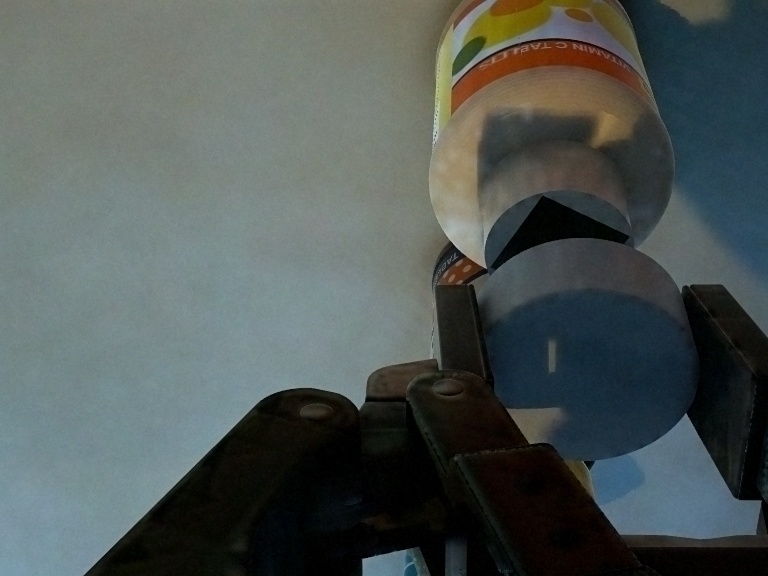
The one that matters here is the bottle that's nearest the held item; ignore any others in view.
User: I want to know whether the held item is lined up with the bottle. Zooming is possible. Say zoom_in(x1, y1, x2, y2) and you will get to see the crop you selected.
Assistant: zoom_in(430, 150, 760, 480)
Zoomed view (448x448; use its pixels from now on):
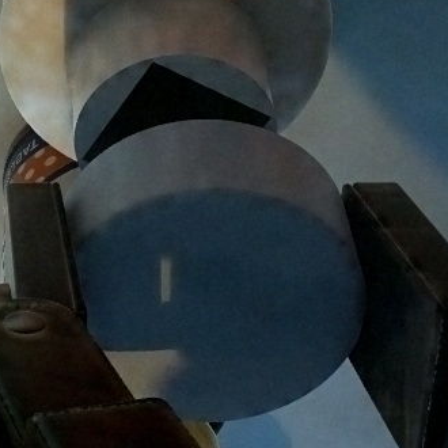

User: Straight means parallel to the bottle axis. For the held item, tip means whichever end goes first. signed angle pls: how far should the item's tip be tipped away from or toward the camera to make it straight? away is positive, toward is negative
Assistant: -4.2°

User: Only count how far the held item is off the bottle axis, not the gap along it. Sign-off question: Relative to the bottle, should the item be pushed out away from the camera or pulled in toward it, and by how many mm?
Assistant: Out away from the camera, 1.7 mm

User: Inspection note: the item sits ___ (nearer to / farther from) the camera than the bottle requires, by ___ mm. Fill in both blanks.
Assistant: Nearer to, 1.7 mm

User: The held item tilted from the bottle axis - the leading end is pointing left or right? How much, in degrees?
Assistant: right, 1.1°
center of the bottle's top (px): (174, 139)
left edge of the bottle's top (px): (74, 152)
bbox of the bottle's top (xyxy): [73, 54, 277, 215]
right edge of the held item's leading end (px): (347, 224)
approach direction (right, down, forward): [0.07, -0.63, 0.77]
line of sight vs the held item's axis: 37.7°
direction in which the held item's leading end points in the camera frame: [0.10, -0.58, 0.81]
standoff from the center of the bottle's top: 25.8 mm
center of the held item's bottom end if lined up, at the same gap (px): (188, 251)
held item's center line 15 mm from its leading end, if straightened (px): (209, 318)
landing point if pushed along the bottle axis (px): (183, 129)
